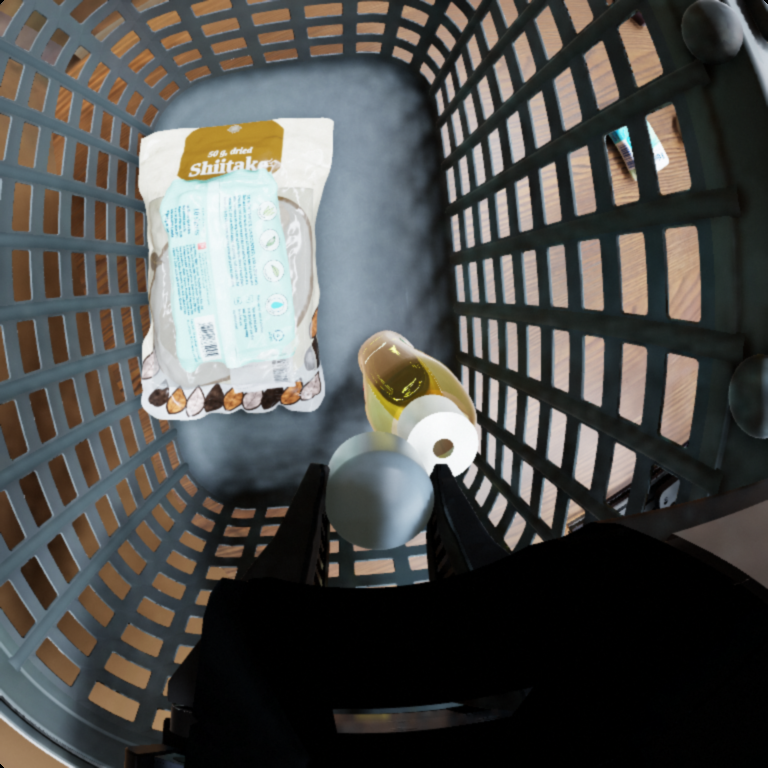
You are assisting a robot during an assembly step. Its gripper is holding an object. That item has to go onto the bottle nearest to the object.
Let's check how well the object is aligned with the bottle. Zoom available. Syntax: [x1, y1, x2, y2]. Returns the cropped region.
[200, 300, 510, 610]
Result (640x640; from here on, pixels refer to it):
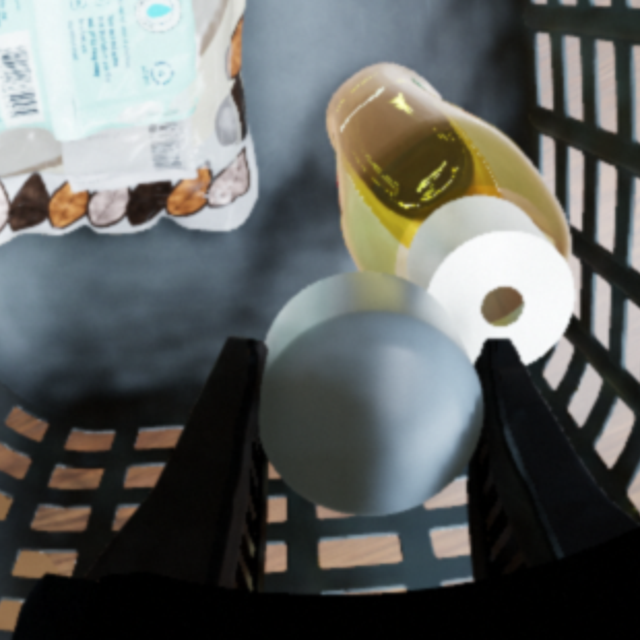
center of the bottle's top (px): [502, 306]
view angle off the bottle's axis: 27°
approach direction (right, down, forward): [-0.08, -0.23, 0.97]
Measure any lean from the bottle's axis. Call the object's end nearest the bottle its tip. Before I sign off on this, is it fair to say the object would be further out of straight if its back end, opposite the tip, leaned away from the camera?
No
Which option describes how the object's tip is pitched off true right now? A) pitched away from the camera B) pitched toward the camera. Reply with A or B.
A
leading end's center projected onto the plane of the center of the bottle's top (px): [360, 348]
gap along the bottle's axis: 7.0 mm
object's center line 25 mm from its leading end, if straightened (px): [374, 448]
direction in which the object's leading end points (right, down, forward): [-0.08, -0.14, 0.99]
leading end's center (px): [363, 367]
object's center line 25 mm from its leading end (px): [374, 435]
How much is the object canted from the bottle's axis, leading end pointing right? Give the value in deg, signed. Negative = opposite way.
-1
